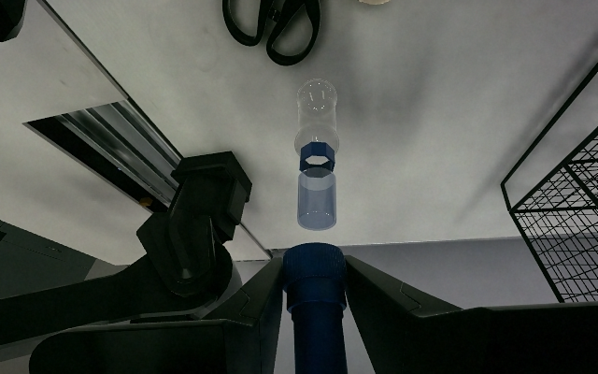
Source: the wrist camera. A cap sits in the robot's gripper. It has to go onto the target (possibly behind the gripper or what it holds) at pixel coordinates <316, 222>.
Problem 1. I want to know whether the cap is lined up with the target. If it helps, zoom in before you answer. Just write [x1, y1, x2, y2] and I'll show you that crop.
[170, 94, 450, 374]
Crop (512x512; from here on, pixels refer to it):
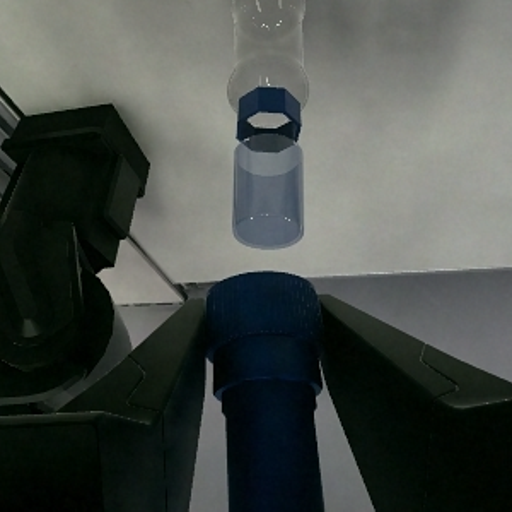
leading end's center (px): (260, 297)
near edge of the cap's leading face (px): (260, 270)
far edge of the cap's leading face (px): (261, 320)
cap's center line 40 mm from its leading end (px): (275, 500)
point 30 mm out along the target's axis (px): (268, 345)
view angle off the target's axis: 62°
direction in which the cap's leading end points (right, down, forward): [-0.03, -0.74, 0.67]
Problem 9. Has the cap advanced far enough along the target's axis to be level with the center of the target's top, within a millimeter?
no
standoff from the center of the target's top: 1.95 cm
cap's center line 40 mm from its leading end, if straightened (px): (258, 501)
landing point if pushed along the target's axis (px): (261, 229)
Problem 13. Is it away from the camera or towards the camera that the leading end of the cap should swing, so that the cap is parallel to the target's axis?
towards
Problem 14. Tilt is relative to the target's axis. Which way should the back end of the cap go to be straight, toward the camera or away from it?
Away from the camera, by 5°.
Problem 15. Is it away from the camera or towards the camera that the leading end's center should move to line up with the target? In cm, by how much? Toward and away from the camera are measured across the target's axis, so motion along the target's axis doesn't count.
away, 0.31 cm
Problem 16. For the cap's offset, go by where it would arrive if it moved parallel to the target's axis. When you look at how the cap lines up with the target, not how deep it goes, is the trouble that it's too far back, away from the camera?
No
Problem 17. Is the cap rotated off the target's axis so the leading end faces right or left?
left
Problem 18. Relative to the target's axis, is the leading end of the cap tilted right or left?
left
